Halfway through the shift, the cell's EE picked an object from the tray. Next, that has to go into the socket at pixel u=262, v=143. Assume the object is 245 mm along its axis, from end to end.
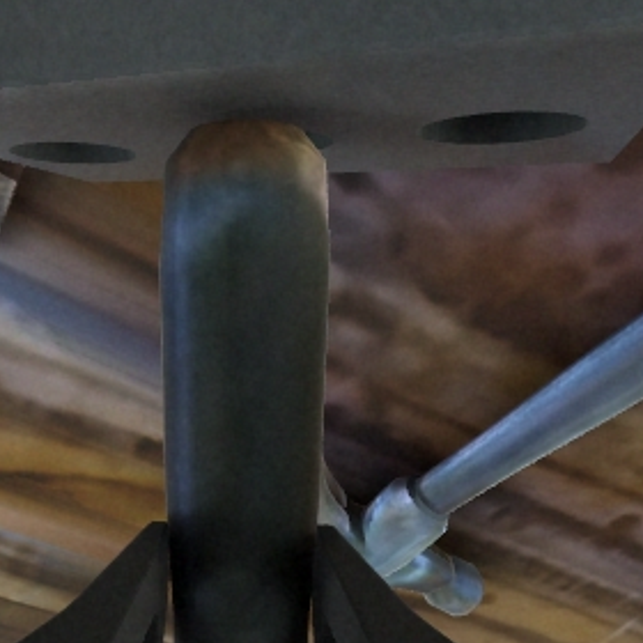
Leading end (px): [245, 133]
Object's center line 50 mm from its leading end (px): [242, 435]
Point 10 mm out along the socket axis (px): [261, 195]
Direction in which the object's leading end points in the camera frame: [0.01, -1.00, -0.08]
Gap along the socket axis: 2.9 mm
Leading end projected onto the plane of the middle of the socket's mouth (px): [245, 115]
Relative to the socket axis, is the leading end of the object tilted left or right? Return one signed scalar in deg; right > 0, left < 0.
-0.2
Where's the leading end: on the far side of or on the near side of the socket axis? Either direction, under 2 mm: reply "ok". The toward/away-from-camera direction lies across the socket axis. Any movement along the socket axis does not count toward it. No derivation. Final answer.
Near side
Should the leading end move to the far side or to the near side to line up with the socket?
Far side
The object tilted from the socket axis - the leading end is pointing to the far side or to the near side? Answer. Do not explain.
Far side
